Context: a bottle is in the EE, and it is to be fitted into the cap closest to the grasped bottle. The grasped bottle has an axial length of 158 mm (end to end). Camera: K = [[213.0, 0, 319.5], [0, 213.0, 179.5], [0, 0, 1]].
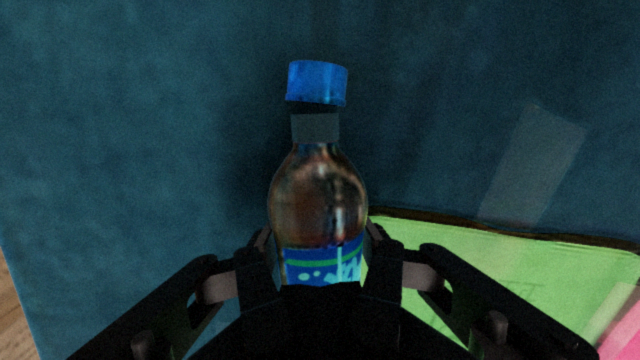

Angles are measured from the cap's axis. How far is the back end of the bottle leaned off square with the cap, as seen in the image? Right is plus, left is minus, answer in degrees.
7°
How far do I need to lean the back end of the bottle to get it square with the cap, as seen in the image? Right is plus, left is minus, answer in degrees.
-7°
